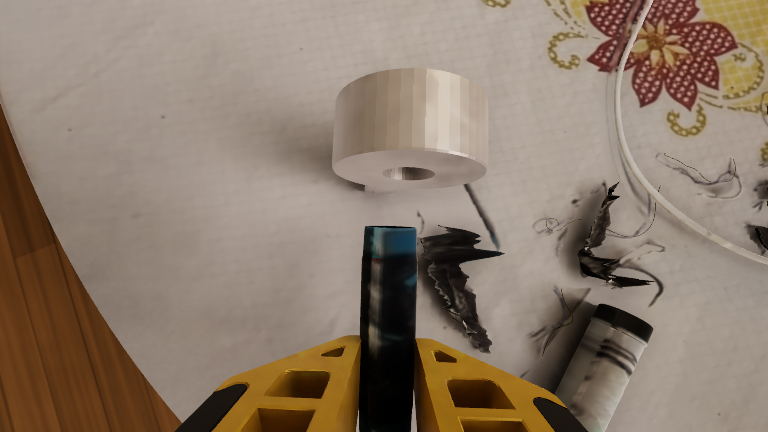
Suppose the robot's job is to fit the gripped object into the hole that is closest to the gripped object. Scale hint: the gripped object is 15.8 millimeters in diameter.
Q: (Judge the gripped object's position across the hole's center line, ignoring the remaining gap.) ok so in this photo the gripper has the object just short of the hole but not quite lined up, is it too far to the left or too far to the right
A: too far to the left

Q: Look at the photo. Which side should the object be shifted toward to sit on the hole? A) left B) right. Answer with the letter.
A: B

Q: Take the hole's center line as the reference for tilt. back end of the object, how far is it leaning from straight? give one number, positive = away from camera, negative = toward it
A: +7°

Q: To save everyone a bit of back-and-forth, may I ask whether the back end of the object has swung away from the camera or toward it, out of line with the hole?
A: Away

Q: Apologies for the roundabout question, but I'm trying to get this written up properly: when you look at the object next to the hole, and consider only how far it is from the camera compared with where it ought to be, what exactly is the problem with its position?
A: It's too close to the camera

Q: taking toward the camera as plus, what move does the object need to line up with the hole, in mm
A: -10.5 mm

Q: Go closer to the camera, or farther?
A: Farther.
